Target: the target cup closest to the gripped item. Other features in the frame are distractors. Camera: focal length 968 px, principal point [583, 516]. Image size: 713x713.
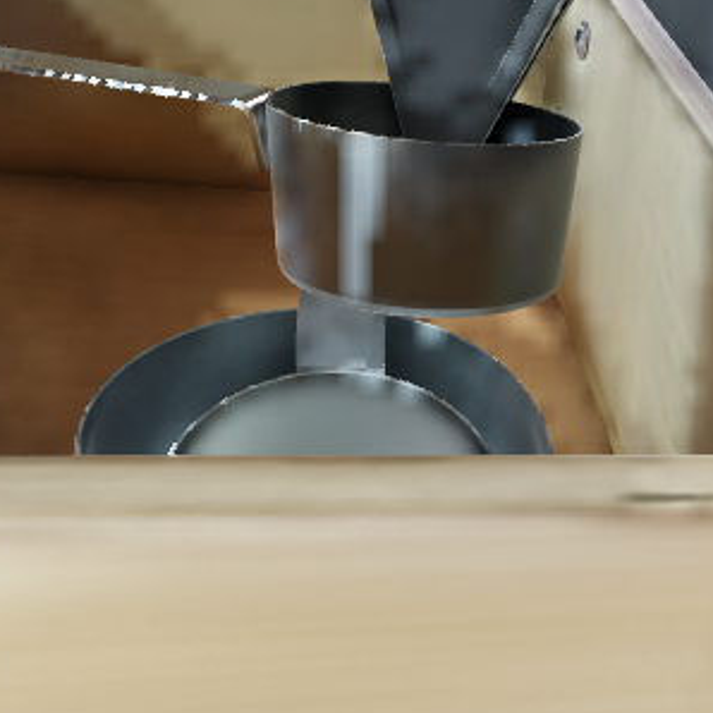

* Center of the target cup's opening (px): [335, 435]
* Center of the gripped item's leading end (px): [419, 274]
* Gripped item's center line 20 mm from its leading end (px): [424, 167]
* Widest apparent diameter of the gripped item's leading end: 275 px
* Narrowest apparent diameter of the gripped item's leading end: 86 px
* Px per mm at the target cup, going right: 5.6
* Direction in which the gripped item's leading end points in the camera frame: [-0.13, 0.85, 0.51]
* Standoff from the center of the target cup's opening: 19.8 mm
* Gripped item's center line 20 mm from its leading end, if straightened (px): [427, 175]
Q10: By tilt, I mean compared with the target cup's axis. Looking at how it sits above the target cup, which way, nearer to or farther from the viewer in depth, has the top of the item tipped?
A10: Away from the viewer
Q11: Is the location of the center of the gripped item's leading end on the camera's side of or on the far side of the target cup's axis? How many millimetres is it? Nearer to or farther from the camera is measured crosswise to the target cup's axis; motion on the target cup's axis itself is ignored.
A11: 26.3 mm to the far side
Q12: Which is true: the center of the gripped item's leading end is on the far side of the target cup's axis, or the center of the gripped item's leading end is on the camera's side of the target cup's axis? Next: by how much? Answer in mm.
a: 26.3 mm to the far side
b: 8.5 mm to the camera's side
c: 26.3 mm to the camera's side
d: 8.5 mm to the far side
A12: a
